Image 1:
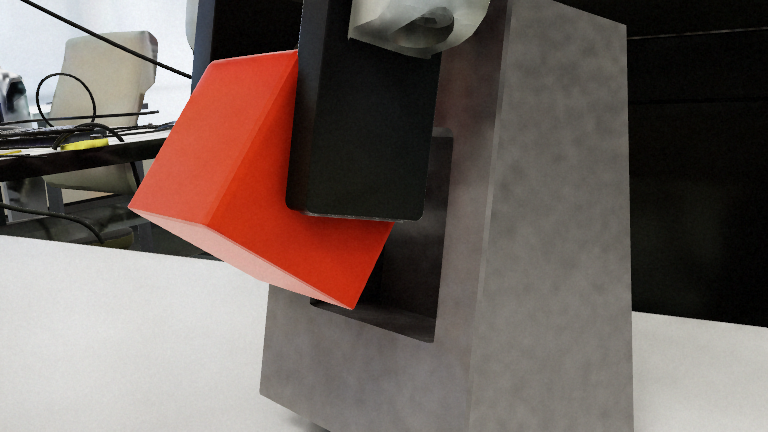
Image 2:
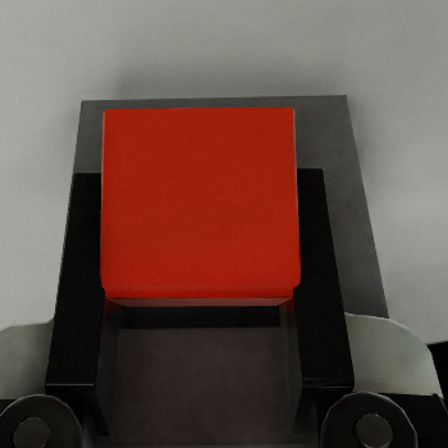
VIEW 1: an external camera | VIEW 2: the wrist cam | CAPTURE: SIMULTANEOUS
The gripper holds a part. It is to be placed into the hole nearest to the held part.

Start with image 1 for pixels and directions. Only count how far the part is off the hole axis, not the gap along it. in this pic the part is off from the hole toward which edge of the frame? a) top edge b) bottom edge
a
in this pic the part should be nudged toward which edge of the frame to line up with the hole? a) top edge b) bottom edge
b
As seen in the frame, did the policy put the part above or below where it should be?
Above
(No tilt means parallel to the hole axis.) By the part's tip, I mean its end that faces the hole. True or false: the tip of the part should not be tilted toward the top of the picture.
False
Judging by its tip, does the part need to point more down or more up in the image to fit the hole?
up
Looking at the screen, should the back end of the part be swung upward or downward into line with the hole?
downward
